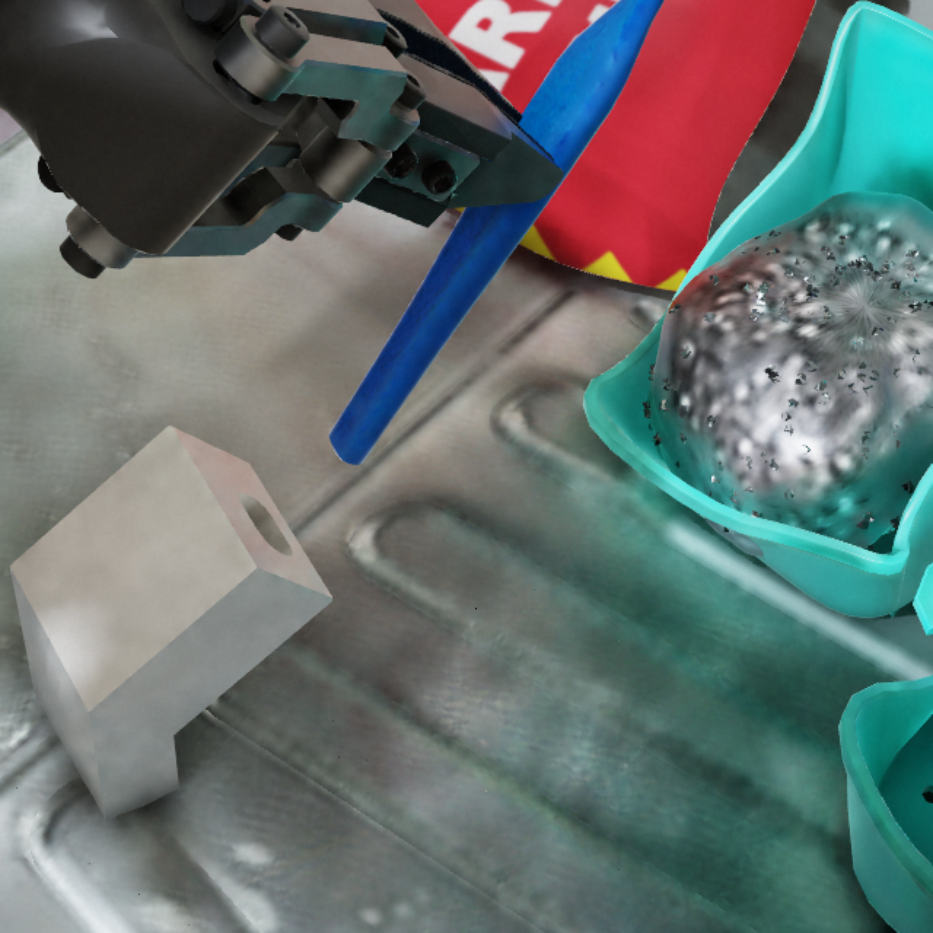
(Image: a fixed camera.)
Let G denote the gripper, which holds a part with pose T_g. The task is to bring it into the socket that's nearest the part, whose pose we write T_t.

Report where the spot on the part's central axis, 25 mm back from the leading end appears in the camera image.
[401, 361]
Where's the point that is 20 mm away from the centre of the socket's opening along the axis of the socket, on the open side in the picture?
[341, 458]
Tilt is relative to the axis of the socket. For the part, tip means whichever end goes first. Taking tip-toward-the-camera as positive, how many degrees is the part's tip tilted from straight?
-24 degrees
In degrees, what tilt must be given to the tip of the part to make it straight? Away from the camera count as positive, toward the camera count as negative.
-24°
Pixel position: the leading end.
[342, 452]
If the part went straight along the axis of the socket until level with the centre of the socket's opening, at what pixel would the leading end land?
[262, 522]
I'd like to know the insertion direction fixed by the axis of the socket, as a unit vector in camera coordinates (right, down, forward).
[-0.75, 0.63, 0.20]
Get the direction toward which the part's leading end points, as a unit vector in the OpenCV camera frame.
[-0.46, 0.67, 0.58]
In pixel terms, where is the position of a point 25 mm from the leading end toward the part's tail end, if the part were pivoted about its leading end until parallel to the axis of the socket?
[440, 368]
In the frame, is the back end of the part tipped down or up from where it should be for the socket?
up
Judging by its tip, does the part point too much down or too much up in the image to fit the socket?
down
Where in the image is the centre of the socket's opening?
[265, 524]
